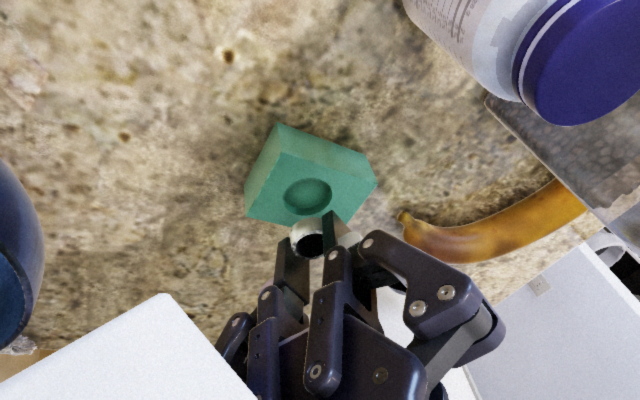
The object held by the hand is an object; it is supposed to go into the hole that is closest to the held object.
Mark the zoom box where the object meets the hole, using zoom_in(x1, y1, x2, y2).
zoom_in(240, 150, 350, 260)
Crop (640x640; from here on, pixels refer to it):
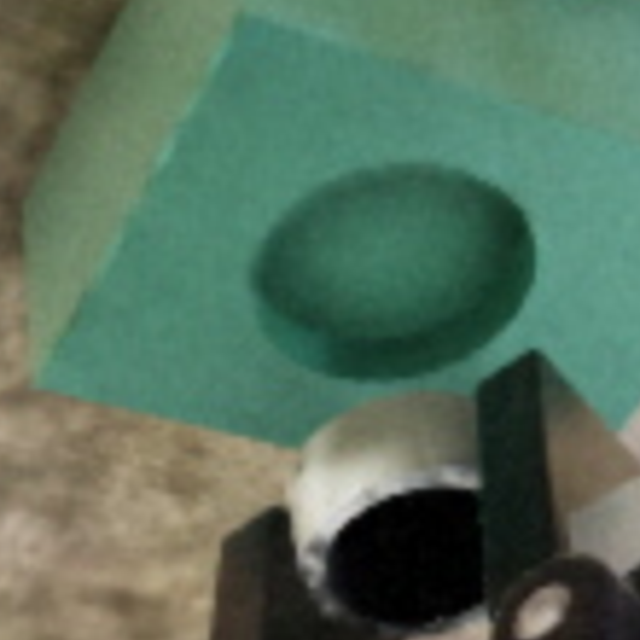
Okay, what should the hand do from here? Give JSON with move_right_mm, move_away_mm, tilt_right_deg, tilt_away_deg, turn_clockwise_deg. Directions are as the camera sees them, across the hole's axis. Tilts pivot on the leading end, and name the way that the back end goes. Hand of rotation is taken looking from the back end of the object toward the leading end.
{"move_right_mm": 2.9, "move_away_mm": -7.7, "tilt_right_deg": 0, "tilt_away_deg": 1, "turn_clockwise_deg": 0}
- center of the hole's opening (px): (393, 277)
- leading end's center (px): (408, 476)
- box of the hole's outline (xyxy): [248, 163, 536, 381]
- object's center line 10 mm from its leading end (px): (424, 552)
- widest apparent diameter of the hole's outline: 292 px
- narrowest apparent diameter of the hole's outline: 213 px
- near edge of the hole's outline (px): (370, 167)
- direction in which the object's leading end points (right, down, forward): [-0.17, -0.66, 0.73]
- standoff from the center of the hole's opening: 20.0 mm
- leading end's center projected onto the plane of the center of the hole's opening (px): (378, 336)
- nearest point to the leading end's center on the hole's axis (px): (426, 416)
